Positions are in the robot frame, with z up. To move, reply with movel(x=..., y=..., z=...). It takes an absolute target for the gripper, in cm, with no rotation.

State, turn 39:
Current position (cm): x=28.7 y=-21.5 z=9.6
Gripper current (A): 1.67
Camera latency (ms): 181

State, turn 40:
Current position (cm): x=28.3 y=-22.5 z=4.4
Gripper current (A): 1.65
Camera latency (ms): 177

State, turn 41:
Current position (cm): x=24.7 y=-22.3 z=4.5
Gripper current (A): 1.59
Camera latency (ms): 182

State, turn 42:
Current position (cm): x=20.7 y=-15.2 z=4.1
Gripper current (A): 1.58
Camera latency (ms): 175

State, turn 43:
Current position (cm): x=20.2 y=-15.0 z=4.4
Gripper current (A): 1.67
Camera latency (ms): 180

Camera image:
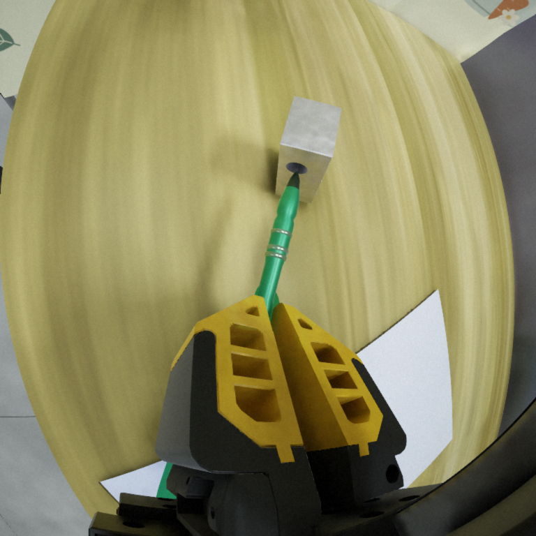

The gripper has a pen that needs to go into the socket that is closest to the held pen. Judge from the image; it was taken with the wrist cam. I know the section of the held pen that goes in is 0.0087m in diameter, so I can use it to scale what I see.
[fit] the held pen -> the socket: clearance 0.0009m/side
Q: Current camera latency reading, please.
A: 180 ms
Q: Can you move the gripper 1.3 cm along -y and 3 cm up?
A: movel(x=20.2, y=-16.3, z=7.4)
